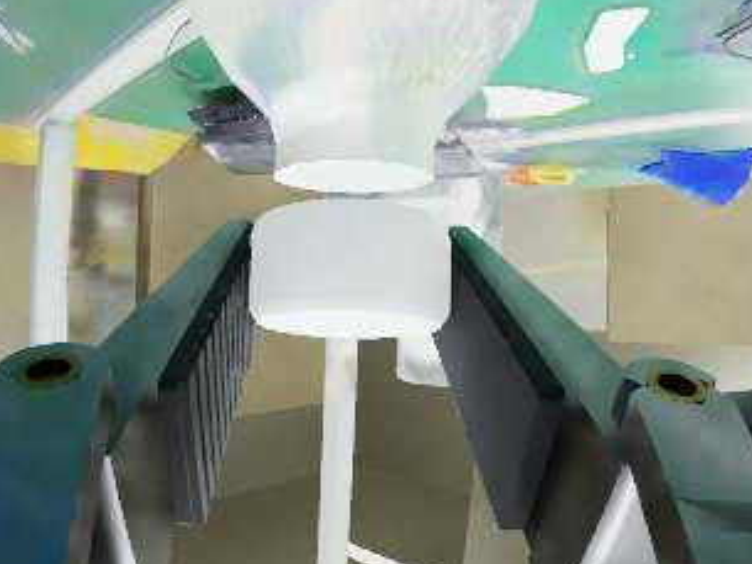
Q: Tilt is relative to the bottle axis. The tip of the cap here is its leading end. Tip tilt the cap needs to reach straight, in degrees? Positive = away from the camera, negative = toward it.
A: -12.0°
